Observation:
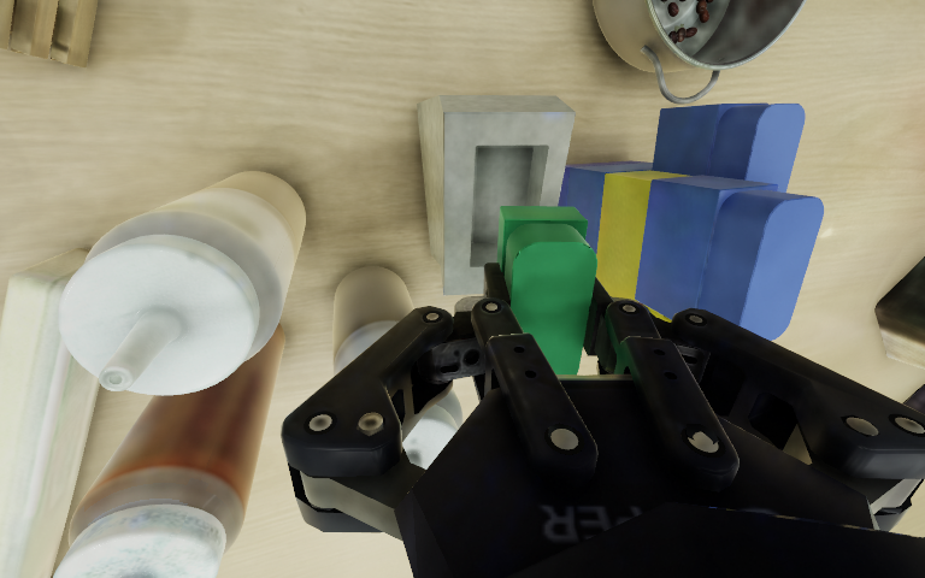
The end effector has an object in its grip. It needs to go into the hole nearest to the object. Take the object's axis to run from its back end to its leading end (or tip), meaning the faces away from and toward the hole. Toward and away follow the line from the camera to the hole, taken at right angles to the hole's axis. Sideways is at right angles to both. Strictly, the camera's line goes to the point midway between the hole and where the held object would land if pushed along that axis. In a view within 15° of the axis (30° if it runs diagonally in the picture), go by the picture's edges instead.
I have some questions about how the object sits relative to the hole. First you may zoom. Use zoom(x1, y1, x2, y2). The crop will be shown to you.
zoom(320, 50, 610, 340)
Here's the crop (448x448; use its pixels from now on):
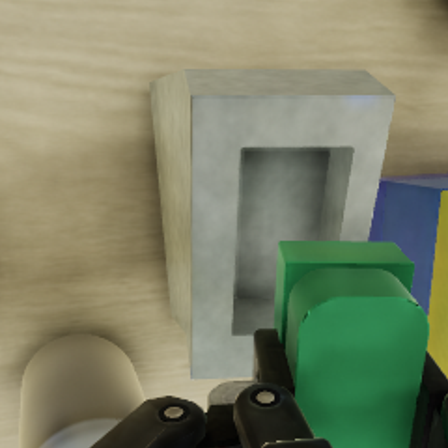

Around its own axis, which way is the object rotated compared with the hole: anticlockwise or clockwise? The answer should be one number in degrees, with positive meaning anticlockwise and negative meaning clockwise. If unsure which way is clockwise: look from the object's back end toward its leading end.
0

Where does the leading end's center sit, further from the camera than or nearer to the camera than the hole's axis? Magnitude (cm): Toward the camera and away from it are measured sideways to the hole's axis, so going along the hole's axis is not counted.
further, 1.5 cm

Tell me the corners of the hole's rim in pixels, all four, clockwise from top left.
(240, 147), (354, 146), (324, 332), (231, 335)

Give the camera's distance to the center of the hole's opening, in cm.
19.9 cm

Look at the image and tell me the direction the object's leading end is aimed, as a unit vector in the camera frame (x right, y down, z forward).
[-0.01, -0.45, 0.89]

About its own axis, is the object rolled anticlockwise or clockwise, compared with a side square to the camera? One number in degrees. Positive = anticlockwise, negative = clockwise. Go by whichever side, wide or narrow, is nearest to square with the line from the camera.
-23

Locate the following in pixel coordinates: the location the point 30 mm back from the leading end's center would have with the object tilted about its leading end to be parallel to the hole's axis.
(355, 421)

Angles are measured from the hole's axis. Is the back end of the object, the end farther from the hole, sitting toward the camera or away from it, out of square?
Toward the camera

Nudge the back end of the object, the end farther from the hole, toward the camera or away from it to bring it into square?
Away from it

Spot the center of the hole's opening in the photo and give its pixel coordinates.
(287, 250)

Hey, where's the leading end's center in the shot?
(326, 349)

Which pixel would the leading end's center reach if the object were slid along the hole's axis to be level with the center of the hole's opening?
(301, 287)

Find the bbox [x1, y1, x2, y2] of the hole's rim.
[231, 146, 354, 335]

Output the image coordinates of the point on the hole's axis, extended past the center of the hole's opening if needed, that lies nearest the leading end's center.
(311, 309)

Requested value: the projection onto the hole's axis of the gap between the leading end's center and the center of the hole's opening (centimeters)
3.5 cm

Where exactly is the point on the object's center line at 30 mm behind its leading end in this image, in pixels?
(346, 401)
